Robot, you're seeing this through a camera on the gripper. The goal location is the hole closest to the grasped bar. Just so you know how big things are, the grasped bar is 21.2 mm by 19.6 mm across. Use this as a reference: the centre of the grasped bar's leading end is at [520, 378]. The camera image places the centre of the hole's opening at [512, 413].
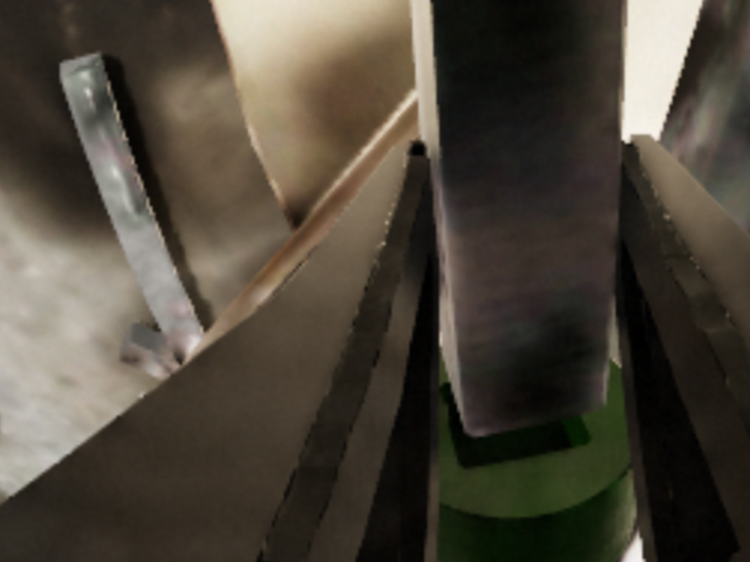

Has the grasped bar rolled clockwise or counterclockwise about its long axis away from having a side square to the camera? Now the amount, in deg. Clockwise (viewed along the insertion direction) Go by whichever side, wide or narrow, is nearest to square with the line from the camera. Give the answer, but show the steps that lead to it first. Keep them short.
Across its leading end, its midline runs from [453, 391] to [586, 364]
Square to the camera, that would run from [451, 379] to [590, 375]
So it's rolled about 14° counterclockwise
Answer: Counterclockwise, 14°

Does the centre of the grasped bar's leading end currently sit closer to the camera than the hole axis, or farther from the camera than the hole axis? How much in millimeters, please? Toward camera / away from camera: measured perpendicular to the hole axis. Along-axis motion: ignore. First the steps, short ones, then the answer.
Leading end at [520, 378], hole at [512, 413]
Gap along the axis ≈ 14.5 mm
Pushed straight in, it lands at [523, 434]
Its miss has a component of 20.5 px closer to the camera
Scale that way ≈ 4.35 px/mm
Offset = 20.5 / 4.35 = 4.7 mm
Answer: Closer, 4.7 mm

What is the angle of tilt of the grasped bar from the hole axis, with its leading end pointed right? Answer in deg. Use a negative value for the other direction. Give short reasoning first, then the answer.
Leading end at [520, 378]
50 mm back along its center line: [513, 101]
If it were straight, that would be at [510, 98]
The difference has a component of 2.9 px right
At about 8.26 px/mm, that's 2.9 / 8.26 = 0.4 mm
Its rear end leans asin(0.4 / 50) = 0° that way
Answer: 0

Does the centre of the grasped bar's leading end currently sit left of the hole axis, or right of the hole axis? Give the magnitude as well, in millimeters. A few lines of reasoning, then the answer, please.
Leading end at [520, 378], hole at [512, 413]
Gap along the axis ≈ 14.5 mm
Pushed straight in, it lands at [523, 434]
Its miss has a component of 9.8 px right
Scale that way ≈ 6.03 px/mm
Offset = 9.8 / 6.03 = 1.6 mm
Answer: Right, 1.6 mm

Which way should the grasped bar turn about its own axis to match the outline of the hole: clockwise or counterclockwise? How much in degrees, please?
Clockwise, 1°

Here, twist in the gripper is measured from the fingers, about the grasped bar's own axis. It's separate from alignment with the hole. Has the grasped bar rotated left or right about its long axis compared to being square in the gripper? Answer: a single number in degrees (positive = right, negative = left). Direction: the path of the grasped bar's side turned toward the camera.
14

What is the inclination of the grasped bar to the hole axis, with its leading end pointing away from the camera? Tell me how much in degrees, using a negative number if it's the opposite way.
1

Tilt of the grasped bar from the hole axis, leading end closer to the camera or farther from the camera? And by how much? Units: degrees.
Farther, 1°

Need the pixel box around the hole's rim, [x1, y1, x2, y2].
[438, 362, 593, 470]

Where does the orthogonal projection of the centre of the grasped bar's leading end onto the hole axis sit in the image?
[509, 358]
